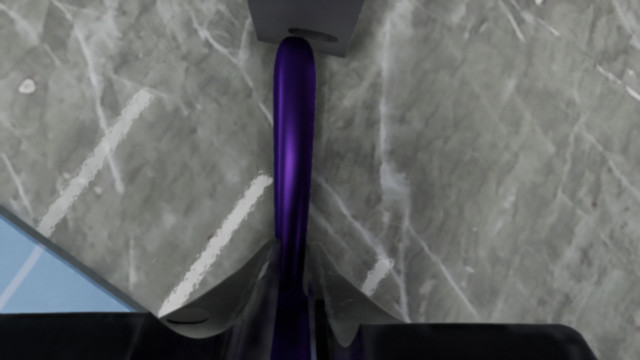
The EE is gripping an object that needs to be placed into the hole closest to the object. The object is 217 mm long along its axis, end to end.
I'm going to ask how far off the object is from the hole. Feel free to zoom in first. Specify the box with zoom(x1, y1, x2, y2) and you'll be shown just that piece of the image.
zoom(180, 0, 400, 220)
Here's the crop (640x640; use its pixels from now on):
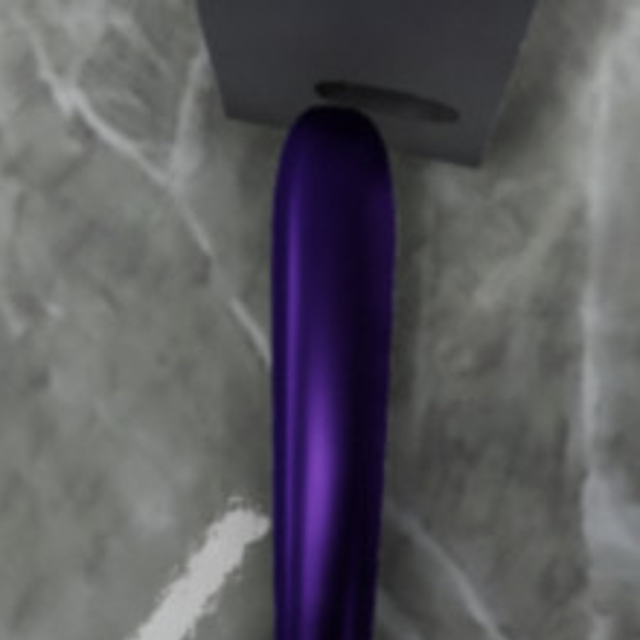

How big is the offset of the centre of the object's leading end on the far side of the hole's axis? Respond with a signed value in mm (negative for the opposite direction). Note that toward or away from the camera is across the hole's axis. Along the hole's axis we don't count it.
-11.6

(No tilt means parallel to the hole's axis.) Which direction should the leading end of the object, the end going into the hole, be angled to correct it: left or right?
right

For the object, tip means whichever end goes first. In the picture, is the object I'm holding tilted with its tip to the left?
Yes

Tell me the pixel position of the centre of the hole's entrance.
(386, 102)

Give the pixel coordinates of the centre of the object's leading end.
(334, 108)

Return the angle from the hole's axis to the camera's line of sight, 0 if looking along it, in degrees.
67

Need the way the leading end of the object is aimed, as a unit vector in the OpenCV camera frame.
[0.03, -1.00, 0.01]

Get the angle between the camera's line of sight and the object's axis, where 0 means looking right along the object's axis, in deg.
68

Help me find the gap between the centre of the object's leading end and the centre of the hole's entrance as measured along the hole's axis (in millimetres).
7.3

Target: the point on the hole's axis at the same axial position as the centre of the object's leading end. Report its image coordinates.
(378, 149)

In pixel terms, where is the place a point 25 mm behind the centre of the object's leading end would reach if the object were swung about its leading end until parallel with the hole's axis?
(302, 281)

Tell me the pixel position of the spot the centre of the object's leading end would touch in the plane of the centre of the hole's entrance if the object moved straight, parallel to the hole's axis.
(344, 57)
